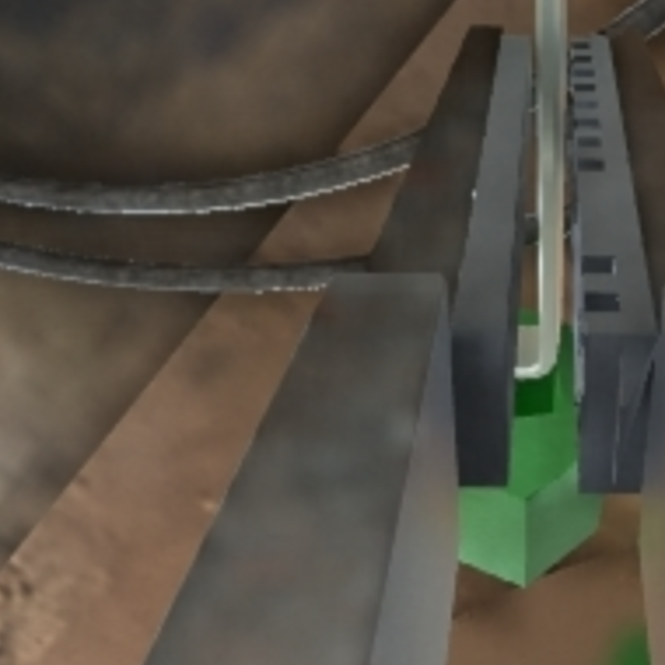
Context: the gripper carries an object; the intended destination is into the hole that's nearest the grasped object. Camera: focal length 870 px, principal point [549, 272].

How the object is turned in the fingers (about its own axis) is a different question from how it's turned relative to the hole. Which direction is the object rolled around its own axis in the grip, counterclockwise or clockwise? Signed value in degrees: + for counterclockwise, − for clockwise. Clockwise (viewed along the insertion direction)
-5
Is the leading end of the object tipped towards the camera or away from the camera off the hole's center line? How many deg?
8 deg towards
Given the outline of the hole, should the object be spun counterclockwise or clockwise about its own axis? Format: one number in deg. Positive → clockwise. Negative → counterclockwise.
-15
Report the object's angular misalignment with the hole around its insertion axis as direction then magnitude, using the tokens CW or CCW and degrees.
CW 15
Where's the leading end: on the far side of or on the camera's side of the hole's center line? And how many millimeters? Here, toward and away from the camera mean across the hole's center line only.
3 mm to the camera's side
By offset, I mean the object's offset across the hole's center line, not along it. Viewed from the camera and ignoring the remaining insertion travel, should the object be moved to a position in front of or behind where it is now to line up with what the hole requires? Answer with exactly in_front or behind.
behind
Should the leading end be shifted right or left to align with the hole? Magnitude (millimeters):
1 mm right
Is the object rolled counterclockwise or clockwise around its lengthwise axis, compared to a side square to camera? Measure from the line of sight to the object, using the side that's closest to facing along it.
Clockwise
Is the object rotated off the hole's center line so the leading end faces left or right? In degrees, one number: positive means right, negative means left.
1
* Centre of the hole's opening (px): [510, 391]
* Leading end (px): [505, 355]
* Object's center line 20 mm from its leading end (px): [500, 256]
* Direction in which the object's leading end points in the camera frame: [0.00, 0.68, 0.73]
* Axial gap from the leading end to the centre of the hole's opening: 17 mm
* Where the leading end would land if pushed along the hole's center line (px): [507, 409]
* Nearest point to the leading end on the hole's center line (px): [509, 336]
